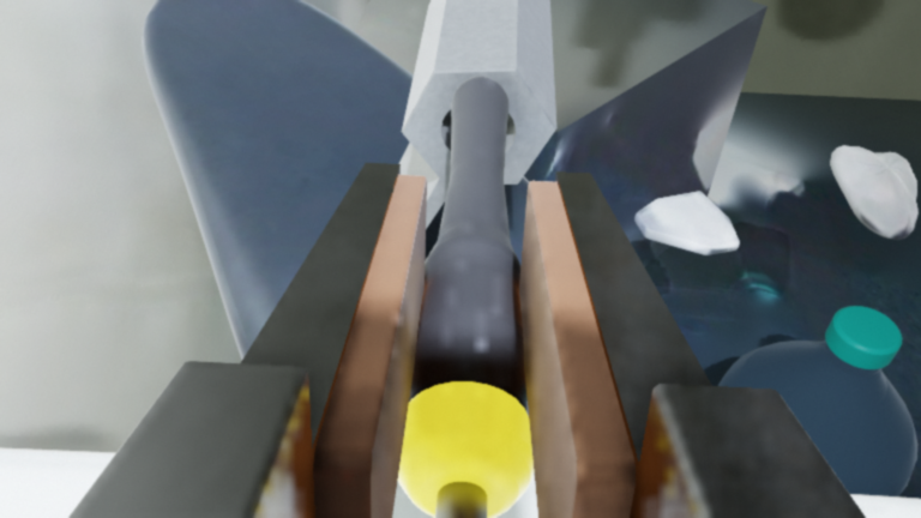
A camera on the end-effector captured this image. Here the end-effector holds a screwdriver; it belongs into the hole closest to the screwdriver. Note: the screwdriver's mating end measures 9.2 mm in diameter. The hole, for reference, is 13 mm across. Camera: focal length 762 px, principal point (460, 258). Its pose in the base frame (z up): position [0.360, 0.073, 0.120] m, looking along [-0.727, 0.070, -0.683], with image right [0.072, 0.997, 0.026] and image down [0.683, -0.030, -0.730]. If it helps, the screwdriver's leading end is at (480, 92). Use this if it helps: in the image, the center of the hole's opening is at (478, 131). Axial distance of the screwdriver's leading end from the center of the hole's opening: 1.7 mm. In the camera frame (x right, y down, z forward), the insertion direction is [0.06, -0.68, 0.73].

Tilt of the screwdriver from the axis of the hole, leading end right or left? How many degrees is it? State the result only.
1° left
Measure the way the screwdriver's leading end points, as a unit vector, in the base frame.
[-0.99, 0.11, -0.08]
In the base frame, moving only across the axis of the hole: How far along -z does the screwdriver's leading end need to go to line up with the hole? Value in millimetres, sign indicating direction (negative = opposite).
9
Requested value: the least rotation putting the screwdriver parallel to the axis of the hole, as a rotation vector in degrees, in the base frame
[1, 4, -1]
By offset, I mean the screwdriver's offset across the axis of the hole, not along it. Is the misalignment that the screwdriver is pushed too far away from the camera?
No
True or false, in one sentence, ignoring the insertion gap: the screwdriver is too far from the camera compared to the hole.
False, it is not too far from the camera.
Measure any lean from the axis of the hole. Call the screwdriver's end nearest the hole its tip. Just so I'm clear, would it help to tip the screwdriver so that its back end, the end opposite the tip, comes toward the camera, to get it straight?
No
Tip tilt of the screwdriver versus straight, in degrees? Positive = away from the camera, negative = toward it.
+4°
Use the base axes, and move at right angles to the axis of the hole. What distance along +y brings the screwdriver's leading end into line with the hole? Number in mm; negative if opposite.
0
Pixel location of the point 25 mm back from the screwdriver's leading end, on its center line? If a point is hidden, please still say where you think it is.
(477, 173)
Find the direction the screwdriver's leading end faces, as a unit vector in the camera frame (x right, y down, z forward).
[0.04, -0.62, 0.78]
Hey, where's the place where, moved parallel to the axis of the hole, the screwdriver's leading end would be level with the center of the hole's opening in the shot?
(481, 87)
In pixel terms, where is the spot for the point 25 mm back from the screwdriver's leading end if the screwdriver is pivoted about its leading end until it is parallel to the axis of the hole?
(473, 184)
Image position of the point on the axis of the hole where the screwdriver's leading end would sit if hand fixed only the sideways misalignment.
(477, 137)
